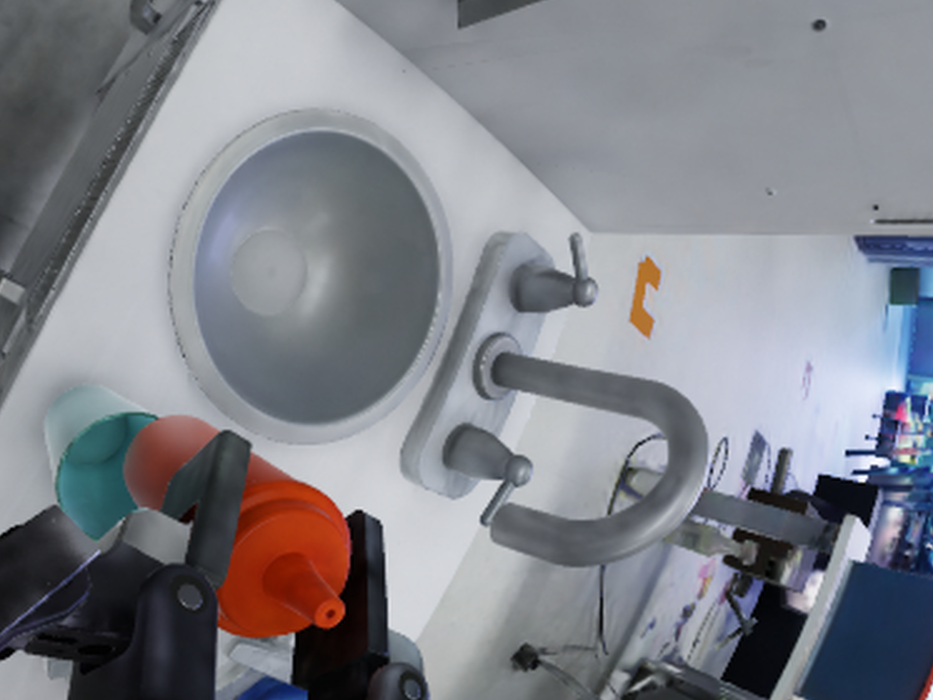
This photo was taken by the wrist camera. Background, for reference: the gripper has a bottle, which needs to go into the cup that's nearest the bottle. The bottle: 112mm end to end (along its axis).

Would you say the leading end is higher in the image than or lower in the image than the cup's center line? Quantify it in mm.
Higher, 6.7 mm

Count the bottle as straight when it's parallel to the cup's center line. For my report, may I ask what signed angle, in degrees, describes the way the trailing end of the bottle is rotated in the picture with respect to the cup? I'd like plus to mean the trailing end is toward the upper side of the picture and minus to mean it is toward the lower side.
+6°

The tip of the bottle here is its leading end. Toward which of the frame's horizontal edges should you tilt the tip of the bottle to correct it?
Toward the top edge
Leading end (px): x=176, y=466
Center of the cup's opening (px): x=128, y=481
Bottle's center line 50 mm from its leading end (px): x=221, y=512
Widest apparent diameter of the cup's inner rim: 139 px
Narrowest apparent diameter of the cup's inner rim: 123 px
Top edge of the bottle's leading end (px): x=175, y=413
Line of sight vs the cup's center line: 26°
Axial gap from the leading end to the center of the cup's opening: 7.9 mm
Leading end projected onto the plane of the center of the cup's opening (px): x=168, y=458
